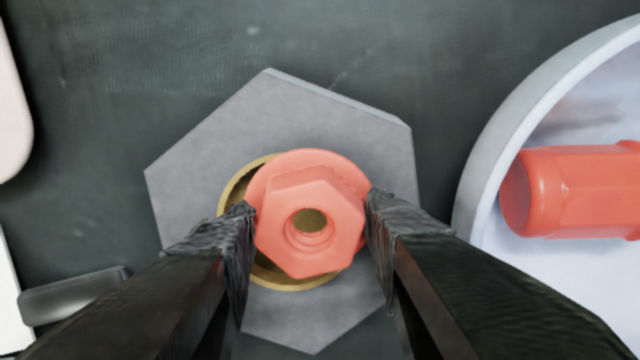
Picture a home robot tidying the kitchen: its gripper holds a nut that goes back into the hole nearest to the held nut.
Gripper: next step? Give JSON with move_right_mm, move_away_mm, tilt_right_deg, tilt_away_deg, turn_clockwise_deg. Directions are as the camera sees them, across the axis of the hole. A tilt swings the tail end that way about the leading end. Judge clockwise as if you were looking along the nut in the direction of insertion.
{"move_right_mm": -5.2, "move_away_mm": 8.1, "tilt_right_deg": 0, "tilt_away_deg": -7, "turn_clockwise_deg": 0}

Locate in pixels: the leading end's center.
(309, 209)

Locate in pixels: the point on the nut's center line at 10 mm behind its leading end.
(309, 227)

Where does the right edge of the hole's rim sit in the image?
(356, 229)

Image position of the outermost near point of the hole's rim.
(295, 158)

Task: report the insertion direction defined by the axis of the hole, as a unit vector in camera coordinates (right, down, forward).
[-0.01, -0.25, 0.97]

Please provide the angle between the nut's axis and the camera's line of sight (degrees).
25

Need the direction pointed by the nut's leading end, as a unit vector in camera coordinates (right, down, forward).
[-0.01, -0.36, 0.93]

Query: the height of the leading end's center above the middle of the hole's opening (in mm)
10.9

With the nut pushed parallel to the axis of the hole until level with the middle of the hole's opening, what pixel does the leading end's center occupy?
(310, 198)

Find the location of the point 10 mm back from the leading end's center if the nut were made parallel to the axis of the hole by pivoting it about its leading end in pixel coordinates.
(309, 222)

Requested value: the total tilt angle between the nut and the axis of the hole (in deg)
7
